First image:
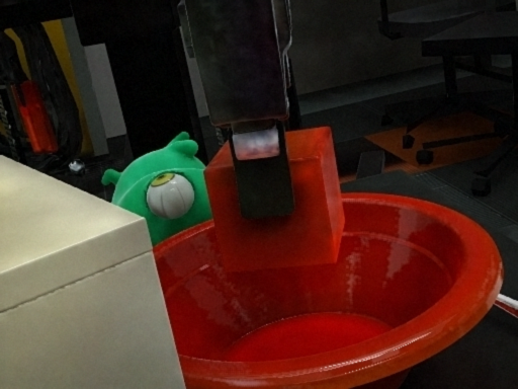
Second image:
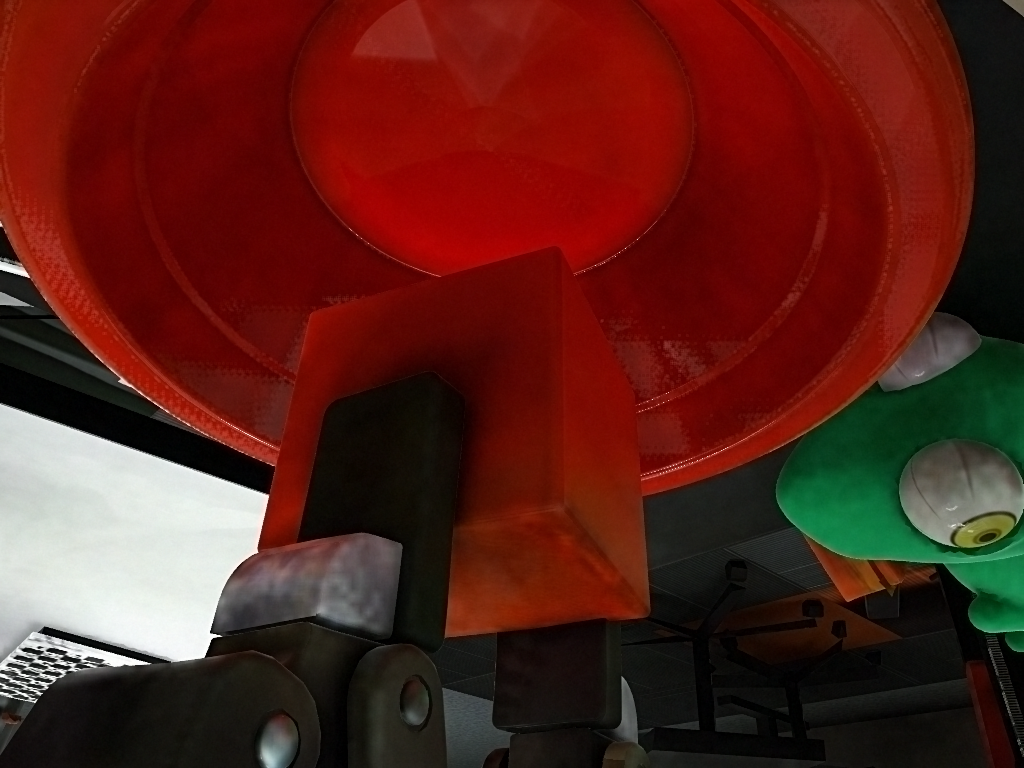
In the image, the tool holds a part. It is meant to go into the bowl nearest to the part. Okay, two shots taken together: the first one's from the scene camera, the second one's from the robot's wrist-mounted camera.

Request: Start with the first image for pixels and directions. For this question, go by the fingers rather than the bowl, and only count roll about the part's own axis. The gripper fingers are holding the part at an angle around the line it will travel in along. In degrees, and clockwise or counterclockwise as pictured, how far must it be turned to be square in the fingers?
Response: 8 degrees, counterclockwise
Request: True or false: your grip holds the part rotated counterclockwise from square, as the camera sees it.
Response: False
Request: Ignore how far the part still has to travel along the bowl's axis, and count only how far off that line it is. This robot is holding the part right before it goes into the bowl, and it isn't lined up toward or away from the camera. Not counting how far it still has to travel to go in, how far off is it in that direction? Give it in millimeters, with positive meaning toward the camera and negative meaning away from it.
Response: -2.1 mm
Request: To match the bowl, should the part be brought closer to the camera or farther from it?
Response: Closer
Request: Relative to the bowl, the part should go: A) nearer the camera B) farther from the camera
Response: A
